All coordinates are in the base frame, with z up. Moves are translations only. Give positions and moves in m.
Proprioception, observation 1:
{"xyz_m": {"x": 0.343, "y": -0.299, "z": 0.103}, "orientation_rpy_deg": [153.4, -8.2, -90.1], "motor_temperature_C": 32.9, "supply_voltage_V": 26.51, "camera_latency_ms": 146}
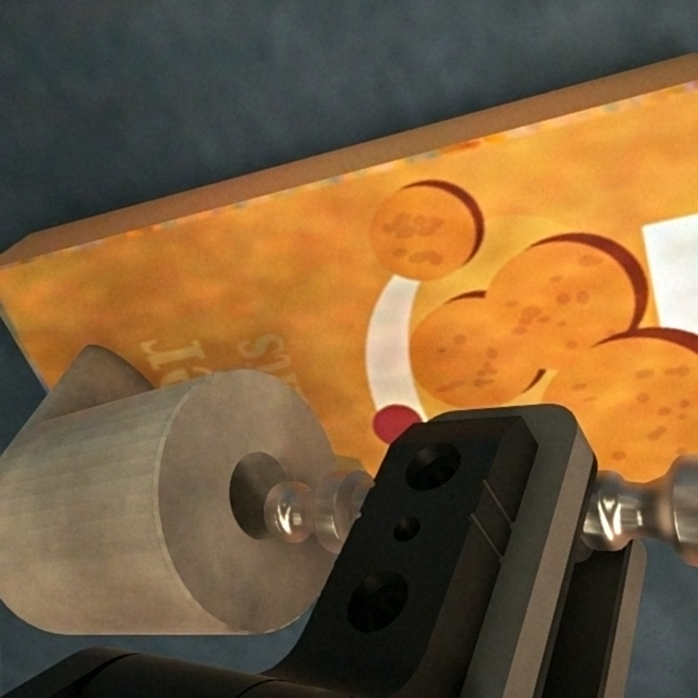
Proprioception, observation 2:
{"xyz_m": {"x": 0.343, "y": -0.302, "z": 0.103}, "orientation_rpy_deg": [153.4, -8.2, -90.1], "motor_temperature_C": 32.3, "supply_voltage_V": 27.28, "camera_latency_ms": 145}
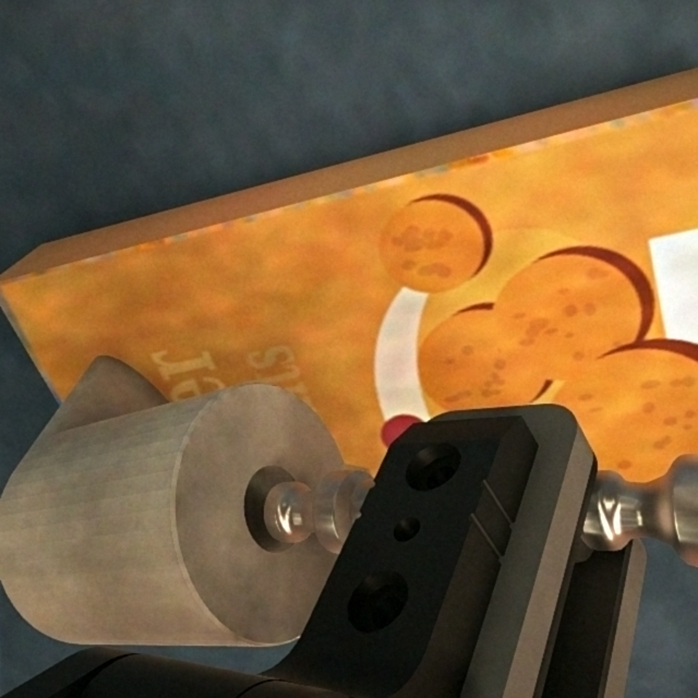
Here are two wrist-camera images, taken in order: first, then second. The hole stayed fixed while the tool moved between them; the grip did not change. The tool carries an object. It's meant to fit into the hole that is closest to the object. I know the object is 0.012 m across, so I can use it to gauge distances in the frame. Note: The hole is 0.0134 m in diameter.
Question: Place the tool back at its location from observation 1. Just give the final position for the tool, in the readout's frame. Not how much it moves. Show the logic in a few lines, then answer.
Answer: Now at {"x": 0.343, "y": -0.302, "z": 0.103}
Move by {"x": 0.000, "y": 0.003, "z": 0.000}
x: 0.343 + 0.000 = 0.343
y: -0.302 + 0.003 = -0.299
z: 0.103 + 0.000 = 0.103
Answer: {"x": 0.343, "y": -0.299, "z": 0.103}

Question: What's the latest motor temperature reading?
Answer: 32.3 C
